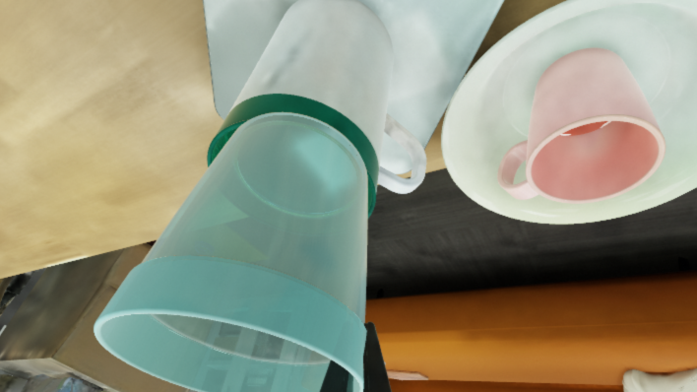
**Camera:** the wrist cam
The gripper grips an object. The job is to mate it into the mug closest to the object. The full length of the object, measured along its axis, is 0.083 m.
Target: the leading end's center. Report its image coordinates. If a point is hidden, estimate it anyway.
(299, 170)
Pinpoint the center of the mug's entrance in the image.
(291, 189)
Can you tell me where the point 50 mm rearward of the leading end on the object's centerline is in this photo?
(265, 275)
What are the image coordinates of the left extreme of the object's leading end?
(230, 145)
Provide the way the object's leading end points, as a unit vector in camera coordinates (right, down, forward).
[0.14, -0.82, 0.55]
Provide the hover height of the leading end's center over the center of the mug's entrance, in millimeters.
3.2 mm
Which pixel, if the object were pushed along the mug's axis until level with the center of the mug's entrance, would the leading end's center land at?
(301, 164)
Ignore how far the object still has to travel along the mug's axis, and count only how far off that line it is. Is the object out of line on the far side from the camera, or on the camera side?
On the camera side, 18.0 mm.
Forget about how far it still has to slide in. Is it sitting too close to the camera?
Yes
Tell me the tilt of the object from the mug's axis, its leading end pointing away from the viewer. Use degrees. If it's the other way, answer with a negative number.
+4
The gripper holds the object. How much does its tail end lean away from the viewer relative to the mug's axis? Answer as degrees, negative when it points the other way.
-4
